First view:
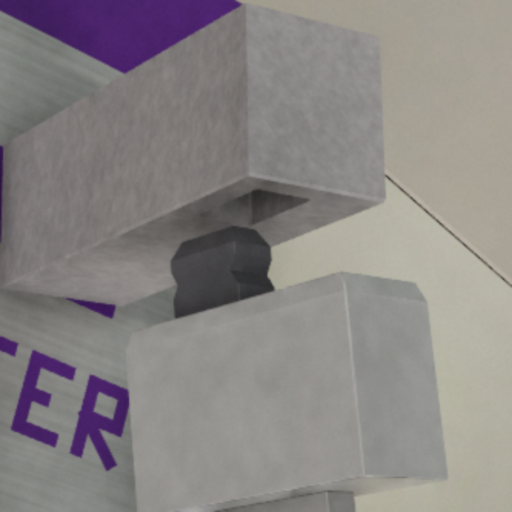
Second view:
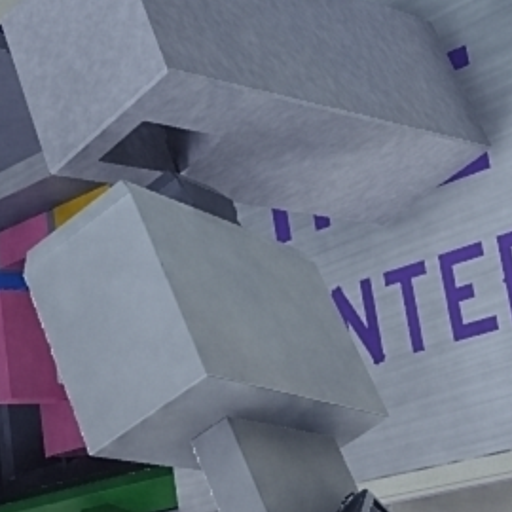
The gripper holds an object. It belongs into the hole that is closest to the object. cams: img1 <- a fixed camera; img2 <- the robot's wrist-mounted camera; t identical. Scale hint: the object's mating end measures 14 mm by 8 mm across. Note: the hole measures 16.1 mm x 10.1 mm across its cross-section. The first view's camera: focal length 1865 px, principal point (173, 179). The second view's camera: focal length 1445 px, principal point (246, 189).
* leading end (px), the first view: (218, 235)
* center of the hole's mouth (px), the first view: (253, 207)
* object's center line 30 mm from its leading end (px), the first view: (235, 432)
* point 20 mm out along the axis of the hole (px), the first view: (255, 337)
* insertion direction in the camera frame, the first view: [0.00, -0.95, 0.31]
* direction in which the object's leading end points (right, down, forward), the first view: [-0.08, -0.96, 0.27]
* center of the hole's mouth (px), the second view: (162, 148)
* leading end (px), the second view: (177, 187)
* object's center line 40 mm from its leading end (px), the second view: (286, 435)
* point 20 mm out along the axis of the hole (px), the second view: (207, 273)
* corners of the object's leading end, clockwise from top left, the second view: (134, 190), (168, 163), (218, 185), (185, 210)
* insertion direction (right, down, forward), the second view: [-0.33, -0.84, 0.42]
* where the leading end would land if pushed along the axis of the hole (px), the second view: (169, 165)
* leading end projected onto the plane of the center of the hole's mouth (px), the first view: (218, 211)
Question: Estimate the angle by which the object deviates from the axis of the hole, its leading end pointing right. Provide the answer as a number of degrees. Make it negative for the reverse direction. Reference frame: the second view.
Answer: -3
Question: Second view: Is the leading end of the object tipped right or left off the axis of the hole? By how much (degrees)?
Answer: left, 3°
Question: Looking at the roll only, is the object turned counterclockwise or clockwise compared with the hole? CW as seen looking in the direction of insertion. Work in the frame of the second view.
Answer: clockwise
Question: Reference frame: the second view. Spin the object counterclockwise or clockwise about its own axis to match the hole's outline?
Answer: counterclockwise
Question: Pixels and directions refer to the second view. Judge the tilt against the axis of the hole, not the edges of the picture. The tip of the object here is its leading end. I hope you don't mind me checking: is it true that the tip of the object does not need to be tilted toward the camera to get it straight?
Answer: No
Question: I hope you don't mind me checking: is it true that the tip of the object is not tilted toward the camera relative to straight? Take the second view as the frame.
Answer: Yes
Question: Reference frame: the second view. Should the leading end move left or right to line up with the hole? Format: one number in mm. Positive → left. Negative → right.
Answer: +0.1
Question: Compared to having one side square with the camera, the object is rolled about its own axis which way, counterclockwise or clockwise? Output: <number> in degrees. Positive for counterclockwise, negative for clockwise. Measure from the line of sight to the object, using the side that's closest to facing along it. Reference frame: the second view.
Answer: +25
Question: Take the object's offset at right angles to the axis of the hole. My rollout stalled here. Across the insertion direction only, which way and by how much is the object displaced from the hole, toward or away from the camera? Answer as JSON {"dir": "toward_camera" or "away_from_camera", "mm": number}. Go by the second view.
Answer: {"dir": "away_from_camera", "mm": 5.7}
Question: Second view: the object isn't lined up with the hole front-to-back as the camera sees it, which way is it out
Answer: back, away from the camera
